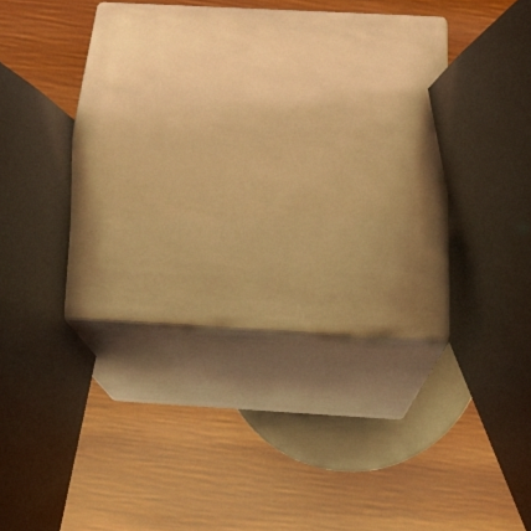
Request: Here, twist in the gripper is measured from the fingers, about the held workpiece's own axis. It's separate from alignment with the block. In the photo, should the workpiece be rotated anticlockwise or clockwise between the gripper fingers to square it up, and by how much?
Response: It should be rotated 9° anticlockwise between the fingers.
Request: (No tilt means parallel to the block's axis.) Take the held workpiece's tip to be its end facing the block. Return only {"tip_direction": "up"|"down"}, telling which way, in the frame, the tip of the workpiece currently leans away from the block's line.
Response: {"tip_direction": "down"}
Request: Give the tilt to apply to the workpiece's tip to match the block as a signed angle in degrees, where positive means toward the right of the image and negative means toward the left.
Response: -2°
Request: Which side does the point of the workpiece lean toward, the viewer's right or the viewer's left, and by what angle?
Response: The viewer's right, 2°
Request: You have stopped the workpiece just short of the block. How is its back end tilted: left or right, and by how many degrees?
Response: Left, 2°
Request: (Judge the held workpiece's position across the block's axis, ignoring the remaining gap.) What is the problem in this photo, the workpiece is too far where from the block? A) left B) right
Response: A
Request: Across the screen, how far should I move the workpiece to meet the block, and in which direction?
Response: 9.9 mm to the right
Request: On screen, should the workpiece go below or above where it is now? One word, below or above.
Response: below
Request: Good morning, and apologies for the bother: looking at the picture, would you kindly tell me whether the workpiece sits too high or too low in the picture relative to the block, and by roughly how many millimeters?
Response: Too high, by 5.8 mm
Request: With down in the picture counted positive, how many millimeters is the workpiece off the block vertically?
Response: -5.8 mm
